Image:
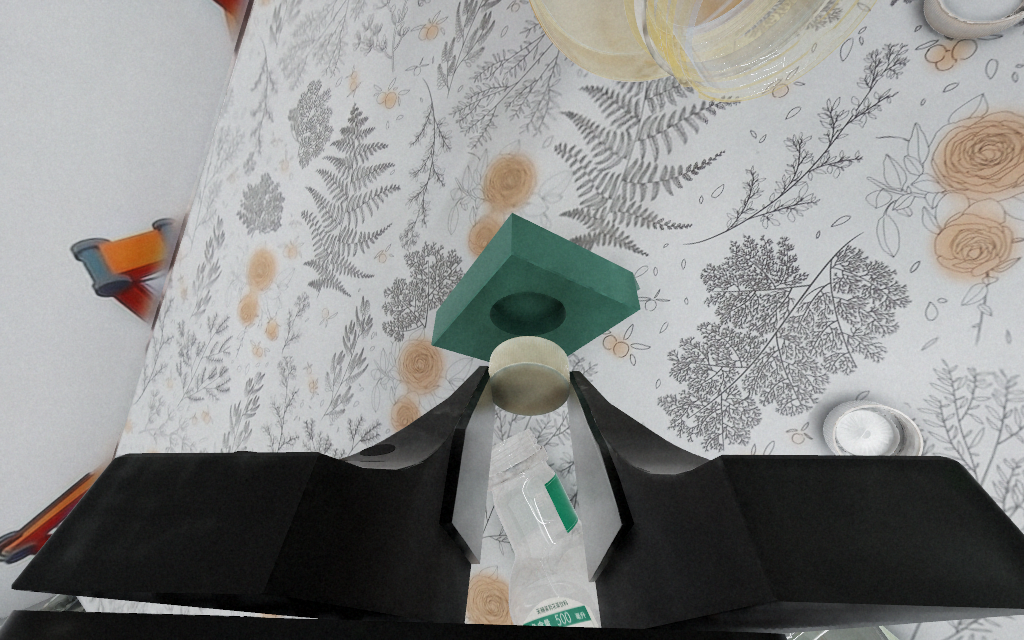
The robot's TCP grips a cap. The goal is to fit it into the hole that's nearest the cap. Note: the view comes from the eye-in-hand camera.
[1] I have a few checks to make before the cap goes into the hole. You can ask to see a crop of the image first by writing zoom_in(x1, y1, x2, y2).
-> zoom_in(440, 250, 600, 410)
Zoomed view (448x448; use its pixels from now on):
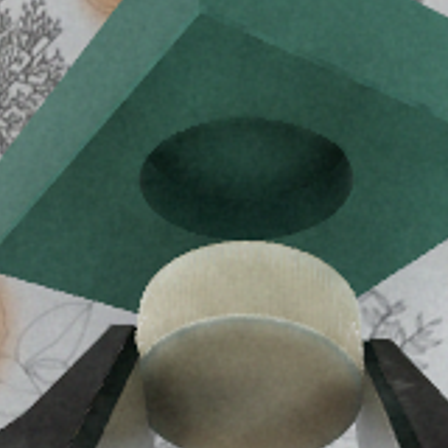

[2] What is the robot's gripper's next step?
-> Swing the cap's back end 16° further from the camera, pivoting on its leading end. Shift the cap 4.2 mm nearer to the camera. Then push it straight in.
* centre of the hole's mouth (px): [245, 184]
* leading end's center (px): [248, 320]
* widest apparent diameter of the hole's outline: 213 px
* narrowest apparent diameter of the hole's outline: 122 px
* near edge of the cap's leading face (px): [249, 240]
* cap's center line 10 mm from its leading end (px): [247, 377]
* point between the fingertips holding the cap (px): [249, 322]
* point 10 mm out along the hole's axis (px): [246, 242]
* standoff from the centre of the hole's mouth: 20.1 mm
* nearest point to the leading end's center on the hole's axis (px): [246, 306]
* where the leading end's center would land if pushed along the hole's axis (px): [247, 200]
